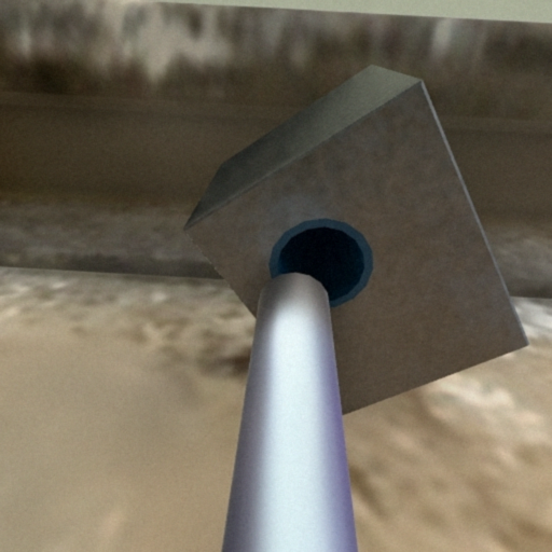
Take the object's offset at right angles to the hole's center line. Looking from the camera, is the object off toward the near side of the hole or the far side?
Near side
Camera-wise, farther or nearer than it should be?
Nearer
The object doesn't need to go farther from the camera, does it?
Yes, it does.
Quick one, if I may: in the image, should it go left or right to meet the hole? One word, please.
right
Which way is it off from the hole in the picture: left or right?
Left
